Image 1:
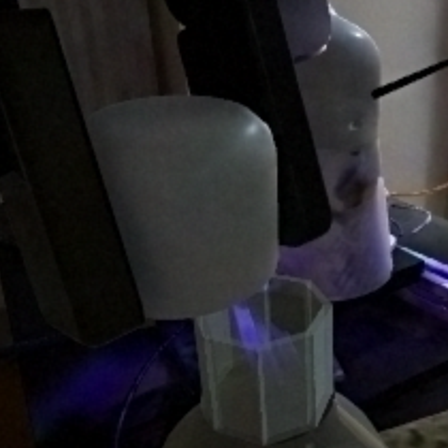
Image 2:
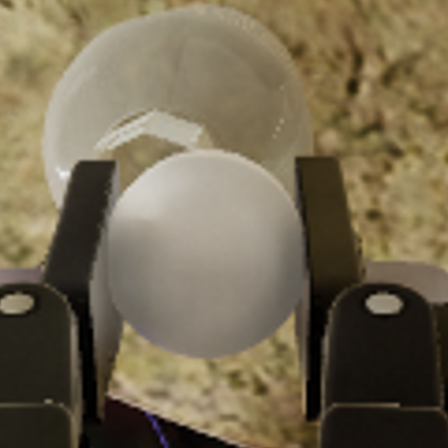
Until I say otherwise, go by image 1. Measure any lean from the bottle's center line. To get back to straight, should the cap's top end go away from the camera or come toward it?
Away
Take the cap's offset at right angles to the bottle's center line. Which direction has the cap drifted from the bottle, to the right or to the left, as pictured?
It has drifted to the left.
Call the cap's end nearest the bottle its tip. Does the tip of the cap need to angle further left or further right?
Further right
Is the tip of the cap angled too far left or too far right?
Too far left
